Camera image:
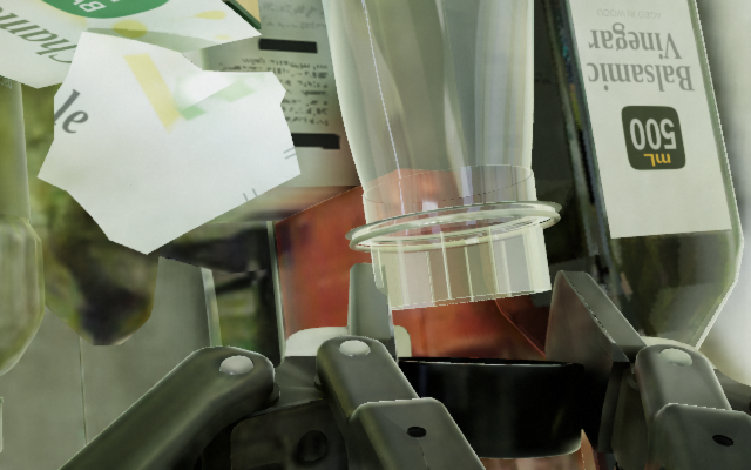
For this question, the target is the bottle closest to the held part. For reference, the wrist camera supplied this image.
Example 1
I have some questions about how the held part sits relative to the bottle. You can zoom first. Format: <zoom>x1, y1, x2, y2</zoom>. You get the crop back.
<zoom>320, 140, 650, 470</zoom>
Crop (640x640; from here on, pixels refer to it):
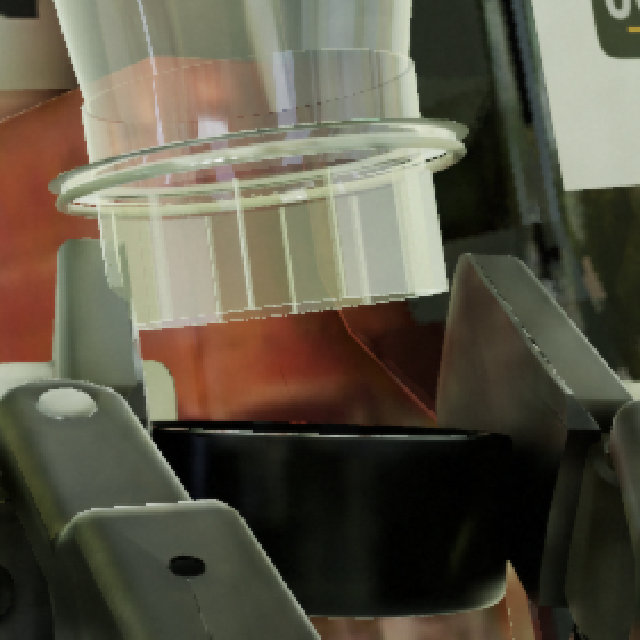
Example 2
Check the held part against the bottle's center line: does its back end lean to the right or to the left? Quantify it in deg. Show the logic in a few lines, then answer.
Leading end at (305, 426)
10 mm back along its center line: (304, 526)
If it were straight, that would be at (318, 526)
The difference has a component of 14.3 px to the left
At about 9.95 px/mm, that's 14.3 / 9.95 = 1.4 mm
Its back end leans asin(1.4 / 10) = 8° that way, so its leading end points to the right
Answer: left, 8°
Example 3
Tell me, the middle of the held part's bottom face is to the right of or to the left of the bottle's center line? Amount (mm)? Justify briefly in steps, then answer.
Leading end at (305, 426), bottle at (274, 311)
Gap along the axis ≈ 12.0 mm
Pushed straight on, it lands at (290, 309)
Its miss has a component of 15.7 px to the right
Scale that way ≈ 9.77 px/mm
Offset = 15.7 / 9.77 = 1.6 mm
Answer: right, 1.6 mm
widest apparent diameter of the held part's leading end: 404 px
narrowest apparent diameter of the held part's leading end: 15 px
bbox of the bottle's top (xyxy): [111, 290, 444, 331]
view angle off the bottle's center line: 88°
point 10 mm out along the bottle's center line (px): (287, 409)
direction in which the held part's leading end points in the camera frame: [0.03, -0.99, 0.12]
